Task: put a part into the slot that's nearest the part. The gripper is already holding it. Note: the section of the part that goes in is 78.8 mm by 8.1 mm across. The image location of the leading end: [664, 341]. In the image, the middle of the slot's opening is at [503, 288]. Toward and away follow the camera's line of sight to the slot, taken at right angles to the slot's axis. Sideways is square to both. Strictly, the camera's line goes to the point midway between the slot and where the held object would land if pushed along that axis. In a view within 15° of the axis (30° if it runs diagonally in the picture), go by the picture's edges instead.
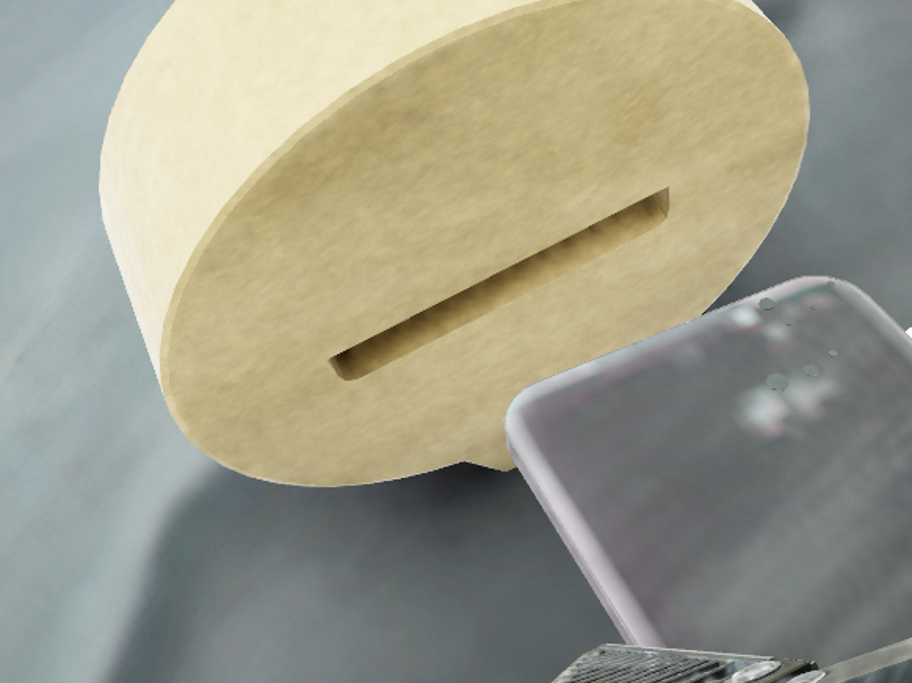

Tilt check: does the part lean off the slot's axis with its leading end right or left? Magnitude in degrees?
left, 4°
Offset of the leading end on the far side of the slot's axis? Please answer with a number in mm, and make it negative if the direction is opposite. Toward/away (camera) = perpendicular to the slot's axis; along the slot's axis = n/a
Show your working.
Leading end at [664, 341], slot at [503, 288]
Gap along the axis ≈ 35.2 mm
Pushed straight in, it lands at [580, 217]
Its miss has a component of 17.6 px closer to the camera
Scale that way ≈ 2.42 px/mm
Offset = 17.6 / 2.42 = 7.3 mm
Final answer: -7.3
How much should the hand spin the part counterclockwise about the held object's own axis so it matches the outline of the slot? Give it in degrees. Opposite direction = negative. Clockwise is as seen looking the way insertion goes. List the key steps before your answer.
Across its leading end, its midline runs from [512, 402] to [808, 283]
Matched to the slot, that would run from [516, 423] to [811, 259]
So it's rolled about 12° clockwise
Final answer: +12
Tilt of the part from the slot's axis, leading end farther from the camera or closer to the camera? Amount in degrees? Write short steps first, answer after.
If it were straight, the part would be seen about 65° from end-on
It's seen about 58° from end-on
Its back end leans 65 - 58 = 7° closer to the camera, so its leading end points farther from the camera
Final answer: farther, 7°
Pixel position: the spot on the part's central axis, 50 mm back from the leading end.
[823, 537]
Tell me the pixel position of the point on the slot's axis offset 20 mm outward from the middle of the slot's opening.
[543, 356]
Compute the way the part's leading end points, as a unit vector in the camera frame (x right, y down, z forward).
[-0.39, -0.66, 0.64]
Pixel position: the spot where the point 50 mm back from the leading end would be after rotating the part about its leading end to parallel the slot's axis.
[811, 557]
